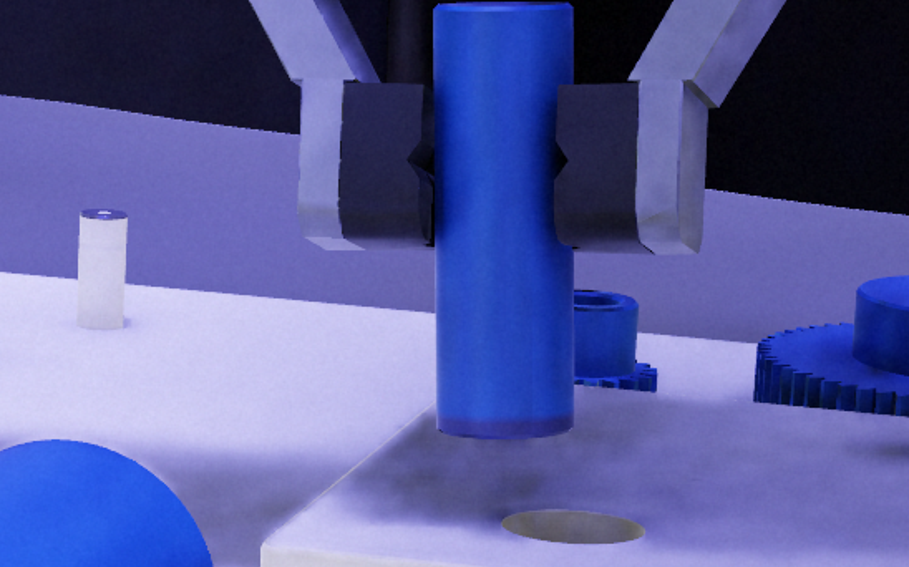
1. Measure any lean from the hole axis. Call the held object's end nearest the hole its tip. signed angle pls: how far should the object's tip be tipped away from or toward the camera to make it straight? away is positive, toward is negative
+4°
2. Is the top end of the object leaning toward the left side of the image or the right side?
Left side
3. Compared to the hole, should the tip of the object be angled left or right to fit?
Left.
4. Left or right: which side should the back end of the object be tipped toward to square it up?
Right
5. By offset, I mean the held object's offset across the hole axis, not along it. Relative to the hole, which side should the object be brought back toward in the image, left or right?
Right
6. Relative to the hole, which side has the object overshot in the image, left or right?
Left
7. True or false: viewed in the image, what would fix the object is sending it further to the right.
True
